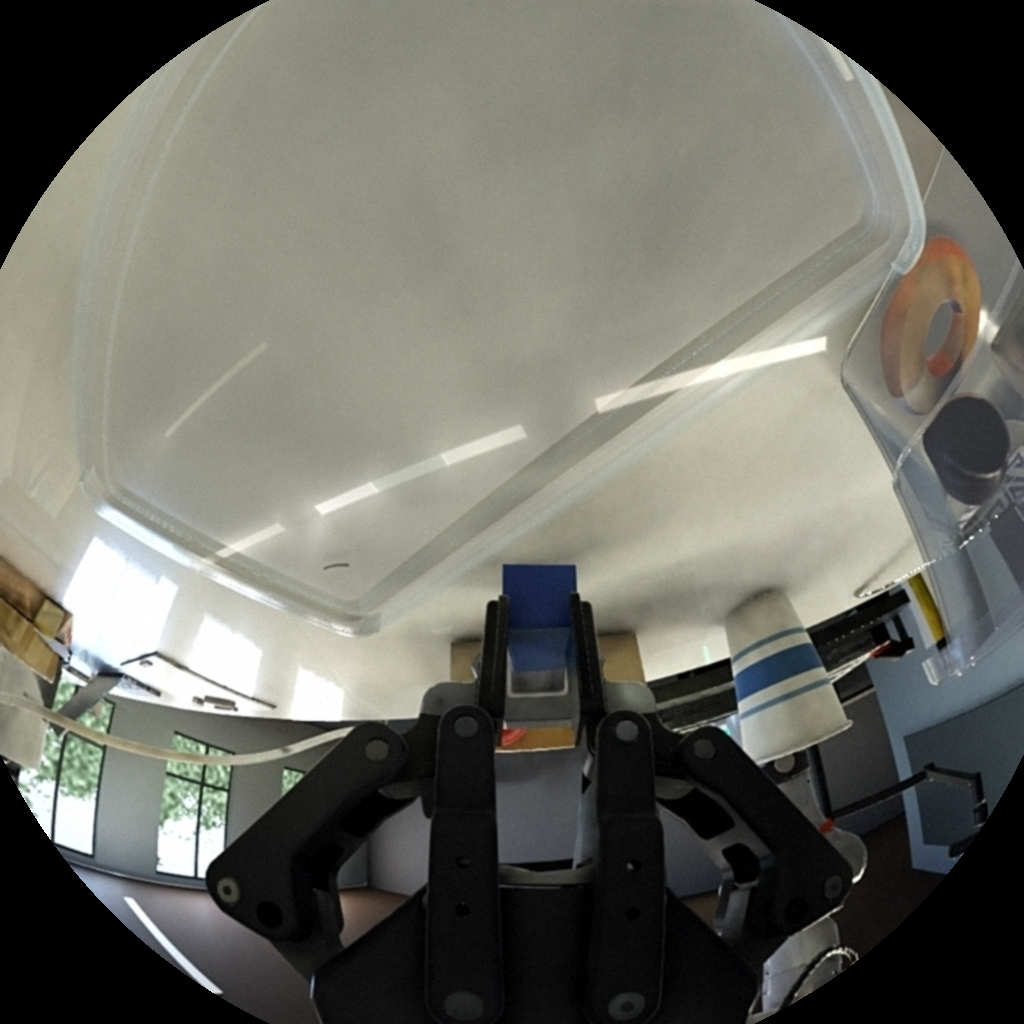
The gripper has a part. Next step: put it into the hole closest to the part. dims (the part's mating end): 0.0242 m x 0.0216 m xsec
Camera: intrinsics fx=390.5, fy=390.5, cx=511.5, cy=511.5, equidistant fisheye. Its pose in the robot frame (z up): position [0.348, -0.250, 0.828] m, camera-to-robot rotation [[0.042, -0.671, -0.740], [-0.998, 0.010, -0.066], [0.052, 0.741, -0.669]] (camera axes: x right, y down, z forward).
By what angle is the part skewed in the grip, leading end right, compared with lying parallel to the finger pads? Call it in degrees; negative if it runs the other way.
3
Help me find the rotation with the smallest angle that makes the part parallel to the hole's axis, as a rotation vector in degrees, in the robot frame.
[1, -9, 0]
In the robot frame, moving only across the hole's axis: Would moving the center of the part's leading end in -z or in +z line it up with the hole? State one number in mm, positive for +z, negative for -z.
-5.1
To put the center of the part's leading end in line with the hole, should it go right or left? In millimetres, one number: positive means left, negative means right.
0.0
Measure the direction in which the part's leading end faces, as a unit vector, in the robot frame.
[-0.98, -0.08, 0.16]
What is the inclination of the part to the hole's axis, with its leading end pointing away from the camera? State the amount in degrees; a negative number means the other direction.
-9
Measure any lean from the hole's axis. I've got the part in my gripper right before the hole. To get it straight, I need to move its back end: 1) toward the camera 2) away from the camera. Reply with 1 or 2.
1
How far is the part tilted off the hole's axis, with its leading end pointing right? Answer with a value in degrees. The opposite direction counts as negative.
1
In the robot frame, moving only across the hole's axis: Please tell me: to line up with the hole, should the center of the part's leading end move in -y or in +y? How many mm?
-y, 0.7 mm
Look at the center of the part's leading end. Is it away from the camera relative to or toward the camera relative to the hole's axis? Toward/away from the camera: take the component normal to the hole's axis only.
Toward
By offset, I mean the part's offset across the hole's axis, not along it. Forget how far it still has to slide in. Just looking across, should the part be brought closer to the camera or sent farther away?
farther away
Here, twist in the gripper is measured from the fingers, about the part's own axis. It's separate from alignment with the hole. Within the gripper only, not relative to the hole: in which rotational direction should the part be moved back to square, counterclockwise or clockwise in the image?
Clockwise
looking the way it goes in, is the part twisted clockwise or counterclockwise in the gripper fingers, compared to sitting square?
counterclockwise
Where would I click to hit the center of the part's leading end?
(540, 642)
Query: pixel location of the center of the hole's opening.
(538, 663)
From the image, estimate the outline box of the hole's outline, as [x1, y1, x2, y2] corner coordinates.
[510, 635, 564, 693]
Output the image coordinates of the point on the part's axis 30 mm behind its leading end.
(541, 589)
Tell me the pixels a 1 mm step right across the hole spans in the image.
2.3
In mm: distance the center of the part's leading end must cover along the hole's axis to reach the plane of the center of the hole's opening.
36.1 mm
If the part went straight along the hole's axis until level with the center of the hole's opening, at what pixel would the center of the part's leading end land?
(538, 674)
